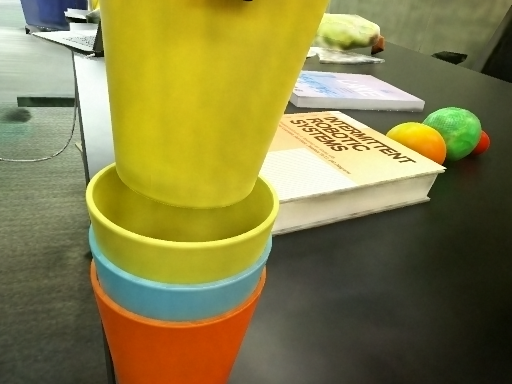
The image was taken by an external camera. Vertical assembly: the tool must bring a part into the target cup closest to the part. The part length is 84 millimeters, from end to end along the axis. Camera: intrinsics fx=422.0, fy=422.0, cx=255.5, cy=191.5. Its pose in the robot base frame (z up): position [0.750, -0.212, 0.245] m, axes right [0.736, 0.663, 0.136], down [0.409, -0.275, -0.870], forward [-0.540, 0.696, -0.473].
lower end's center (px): (186, 175)
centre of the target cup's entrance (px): (186, 189)
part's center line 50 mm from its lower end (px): (205, 51)
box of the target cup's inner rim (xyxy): [93, 153, 273, 240]
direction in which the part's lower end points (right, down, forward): [-0.21, 0.87, 0.46]
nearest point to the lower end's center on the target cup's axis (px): (187, 175)
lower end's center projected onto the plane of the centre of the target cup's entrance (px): (185, 189)
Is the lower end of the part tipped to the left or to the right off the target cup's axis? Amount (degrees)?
left, 4.1 degrees
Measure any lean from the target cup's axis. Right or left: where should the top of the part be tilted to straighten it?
left
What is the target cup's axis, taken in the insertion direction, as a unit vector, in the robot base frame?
[0.00, 0.00, -1.00]
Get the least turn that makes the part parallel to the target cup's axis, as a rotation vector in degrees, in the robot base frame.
[3, -2, 0]
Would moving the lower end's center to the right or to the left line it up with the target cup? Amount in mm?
right, 0.4 mm
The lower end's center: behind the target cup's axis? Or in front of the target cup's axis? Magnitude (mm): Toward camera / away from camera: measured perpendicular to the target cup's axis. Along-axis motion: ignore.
behind, 0.5 mm
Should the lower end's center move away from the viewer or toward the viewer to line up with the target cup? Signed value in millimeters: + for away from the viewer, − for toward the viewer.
-0.5
